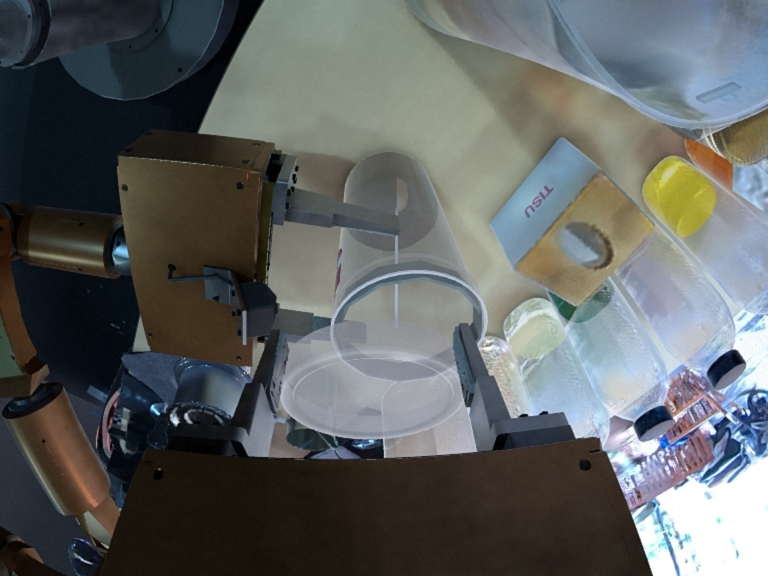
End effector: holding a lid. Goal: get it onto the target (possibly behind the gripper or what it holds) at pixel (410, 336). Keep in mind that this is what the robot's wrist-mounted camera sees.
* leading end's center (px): (372, 376)
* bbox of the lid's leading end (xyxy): [282, 319, 461, 415]
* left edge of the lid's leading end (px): (285, 380)
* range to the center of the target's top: 23.8 cm
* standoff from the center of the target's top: 28.5 mm
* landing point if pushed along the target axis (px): (370, 338)
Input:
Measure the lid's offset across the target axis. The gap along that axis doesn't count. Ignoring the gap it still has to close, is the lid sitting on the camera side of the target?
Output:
Yes
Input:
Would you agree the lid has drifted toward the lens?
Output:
Yes
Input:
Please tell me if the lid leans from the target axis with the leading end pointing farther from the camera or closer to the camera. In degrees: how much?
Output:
closer, 5°
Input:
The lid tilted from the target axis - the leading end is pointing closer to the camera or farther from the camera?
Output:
closer
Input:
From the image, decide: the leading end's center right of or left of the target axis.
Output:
left
